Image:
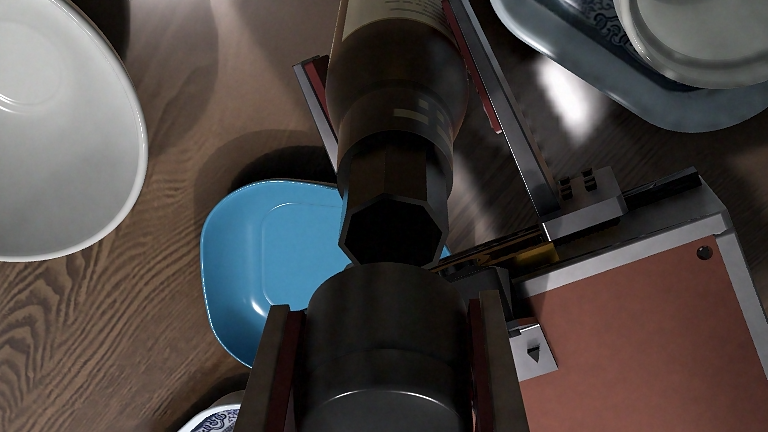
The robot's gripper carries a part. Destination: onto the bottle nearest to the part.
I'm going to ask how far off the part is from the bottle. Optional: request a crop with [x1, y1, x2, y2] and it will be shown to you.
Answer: [120, 32, 520, 432]
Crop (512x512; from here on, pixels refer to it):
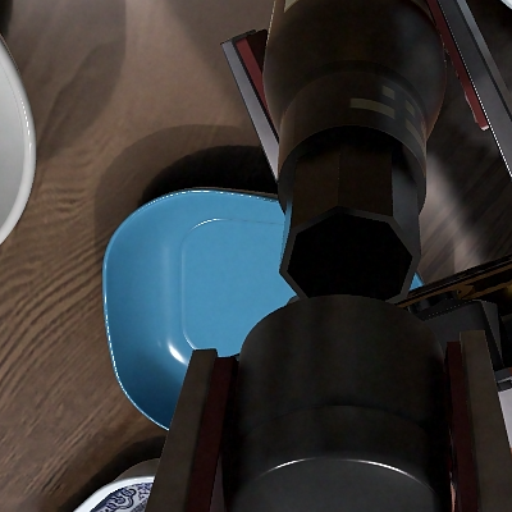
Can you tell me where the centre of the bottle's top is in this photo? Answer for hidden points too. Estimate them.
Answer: [349, 264]
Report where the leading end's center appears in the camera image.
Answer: [341, 366]
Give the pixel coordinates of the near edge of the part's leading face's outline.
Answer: [343, 294]
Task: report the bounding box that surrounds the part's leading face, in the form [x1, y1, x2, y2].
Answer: [239, 295, 444, 429]
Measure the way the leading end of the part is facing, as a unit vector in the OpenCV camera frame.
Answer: [0.01, -0.67, 0.74]
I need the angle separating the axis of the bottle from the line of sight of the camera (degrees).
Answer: 37°
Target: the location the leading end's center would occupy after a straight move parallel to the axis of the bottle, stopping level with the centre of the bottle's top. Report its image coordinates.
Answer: [345, 244]
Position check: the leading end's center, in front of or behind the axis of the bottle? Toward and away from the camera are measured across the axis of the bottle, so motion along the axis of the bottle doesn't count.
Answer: in front
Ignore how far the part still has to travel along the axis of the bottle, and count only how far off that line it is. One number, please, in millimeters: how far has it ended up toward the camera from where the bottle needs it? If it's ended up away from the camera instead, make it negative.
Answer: +4 mm
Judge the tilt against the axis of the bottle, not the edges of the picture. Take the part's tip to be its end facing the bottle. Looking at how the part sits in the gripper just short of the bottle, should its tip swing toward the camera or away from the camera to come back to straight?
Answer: Its tip should swing 6° away from the camera.
